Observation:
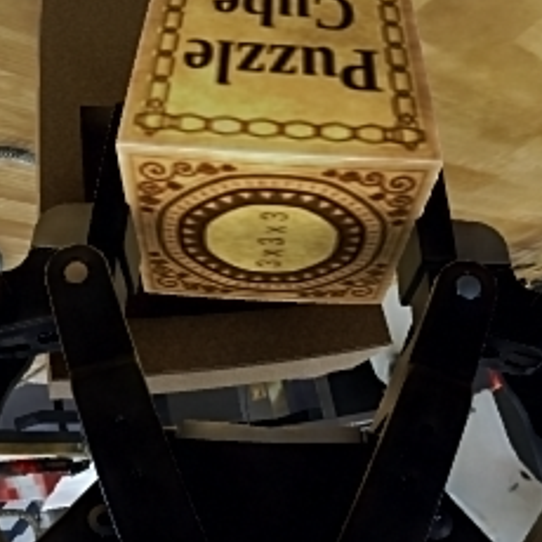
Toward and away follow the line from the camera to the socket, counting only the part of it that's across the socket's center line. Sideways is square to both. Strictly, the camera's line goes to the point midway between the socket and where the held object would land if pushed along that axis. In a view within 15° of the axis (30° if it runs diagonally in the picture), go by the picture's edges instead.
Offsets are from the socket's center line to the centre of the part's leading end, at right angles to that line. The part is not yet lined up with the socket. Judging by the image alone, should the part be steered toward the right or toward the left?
Toward the left
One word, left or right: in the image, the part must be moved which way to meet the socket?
left
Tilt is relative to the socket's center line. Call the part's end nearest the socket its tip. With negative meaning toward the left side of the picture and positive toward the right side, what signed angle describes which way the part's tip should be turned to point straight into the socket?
-16°
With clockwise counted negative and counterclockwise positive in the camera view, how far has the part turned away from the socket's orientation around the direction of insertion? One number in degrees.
-14°
